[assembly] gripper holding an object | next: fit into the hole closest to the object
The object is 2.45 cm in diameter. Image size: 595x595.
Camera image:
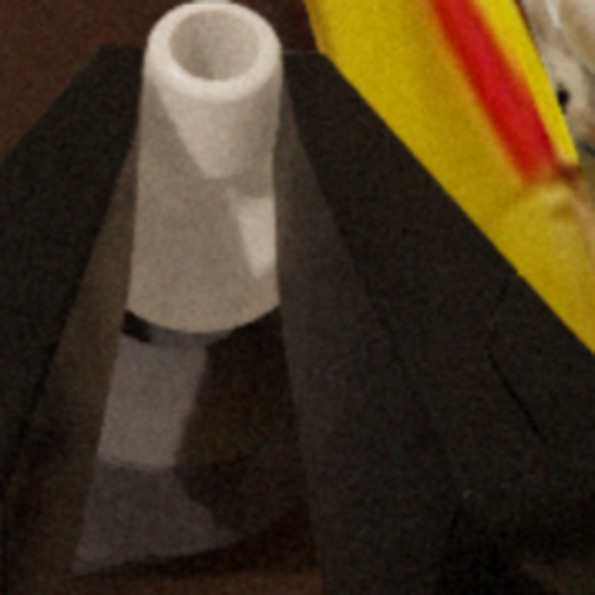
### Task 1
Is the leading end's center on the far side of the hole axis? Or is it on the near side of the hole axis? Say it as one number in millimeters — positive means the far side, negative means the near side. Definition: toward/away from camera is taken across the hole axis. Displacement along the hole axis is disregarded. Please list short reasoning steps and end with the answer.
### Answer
Leading end at [198, 222], hole at [178, 242]
Gap along the axis ≈ 19.6 mm
Pushed straight in, it lands at [189, 313]
Its miss has a component of 70.3 px to the near side
Scale that way ≈ 7.89 px/mm
Offset = 70.3 / 7.89 = 8.9 mm
=> -8.9

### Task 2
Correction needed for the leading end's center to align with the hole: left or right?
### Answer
Left

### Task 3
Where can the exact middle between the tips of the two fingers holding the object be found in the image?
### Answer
[196, 93]

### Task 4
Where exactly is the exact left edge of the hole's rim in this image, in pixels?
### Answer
[72, 233]

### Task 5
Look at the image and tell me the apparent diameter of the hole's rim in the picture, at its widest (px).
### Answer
211

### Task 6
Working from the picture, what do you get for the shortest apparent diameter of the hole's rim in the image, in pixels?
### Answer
196

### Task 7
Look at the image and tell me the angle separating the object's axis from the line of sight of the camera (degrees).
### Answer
33
